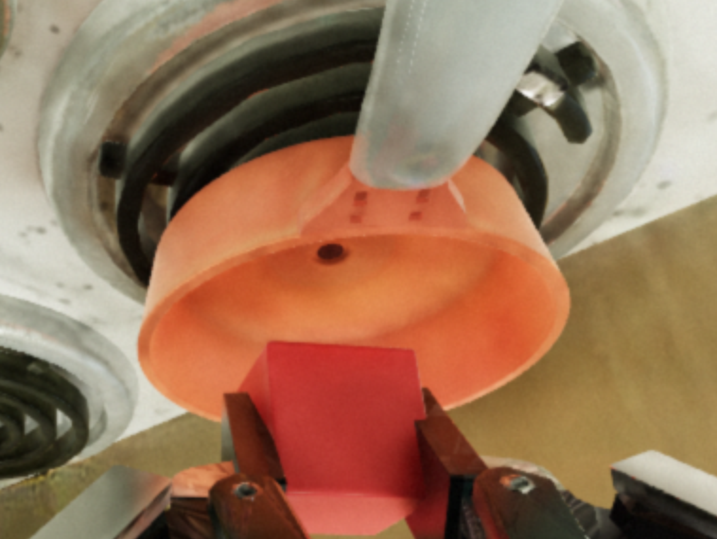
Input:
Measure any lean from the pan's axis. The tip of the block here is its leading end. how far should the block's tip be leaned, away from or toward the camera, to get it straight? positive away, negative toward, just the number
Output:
+3°
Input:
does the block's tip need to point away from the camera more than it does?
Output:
yes
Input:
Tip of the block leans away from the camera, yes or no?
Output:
No
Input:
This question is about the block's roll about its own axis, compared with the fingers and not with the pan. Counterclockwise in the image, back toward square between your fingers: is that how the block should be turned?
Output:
Yes
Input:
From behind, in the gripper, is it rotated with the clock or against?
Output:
with
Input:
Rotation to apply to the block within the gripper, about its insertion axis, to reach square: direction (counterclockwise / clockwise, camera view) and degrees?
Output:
counterclockwise, 10°
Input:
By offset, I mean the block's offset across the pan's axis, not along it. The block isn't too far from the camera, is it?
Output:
No, it isn't.
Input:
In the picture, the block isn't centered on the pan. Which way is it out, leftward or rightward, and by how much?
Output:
Leftward, 6 mm
